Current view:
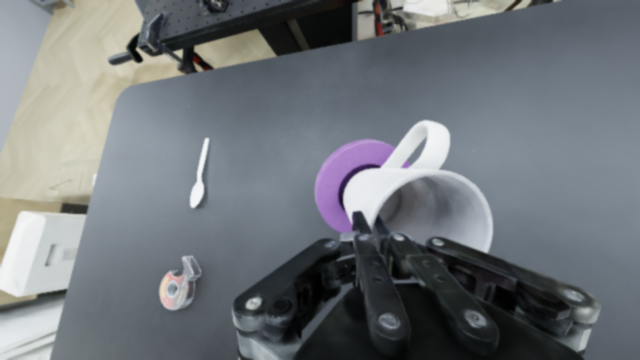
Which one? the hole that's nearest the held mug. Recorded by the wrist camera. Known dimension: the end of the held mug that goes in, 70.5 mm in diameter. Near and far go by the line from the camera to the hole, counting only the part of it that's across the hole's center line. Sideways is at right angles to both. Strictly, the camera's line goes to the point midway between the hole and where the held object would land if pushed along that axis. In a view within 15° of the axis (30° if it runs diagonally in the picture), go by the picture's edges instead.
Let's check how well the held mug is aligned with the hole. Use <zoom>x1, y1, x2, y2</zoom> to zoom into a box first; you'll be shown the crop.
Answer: <zoom>280, 110, 490, 320</zoom>
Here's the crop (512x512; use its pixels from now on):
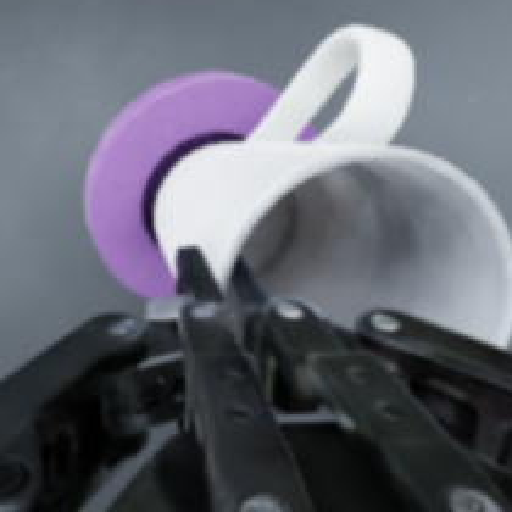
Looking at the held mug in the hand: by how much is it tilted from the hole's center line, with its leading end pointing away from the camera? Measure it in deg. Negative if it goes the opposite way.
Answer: 14
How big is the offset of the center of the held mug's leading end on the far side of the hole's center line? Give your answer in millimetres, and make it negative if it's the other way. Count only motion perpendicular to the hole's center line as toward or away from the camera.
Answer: 3.3
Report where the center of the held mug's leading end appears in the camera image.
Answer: (224, 214)
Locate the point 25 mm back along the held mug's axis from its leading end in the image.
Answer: (241, 225)
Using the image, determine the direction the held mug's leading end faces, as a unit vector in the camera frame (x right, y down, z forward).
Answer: [-0.08, -0.12, 0.99]
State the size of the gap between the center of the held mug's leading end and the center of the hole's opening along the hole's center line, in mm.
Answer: 12.0
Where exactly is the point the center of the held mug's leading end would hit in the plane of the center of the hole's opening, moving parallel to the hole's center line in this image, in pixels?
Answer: (215, 204)
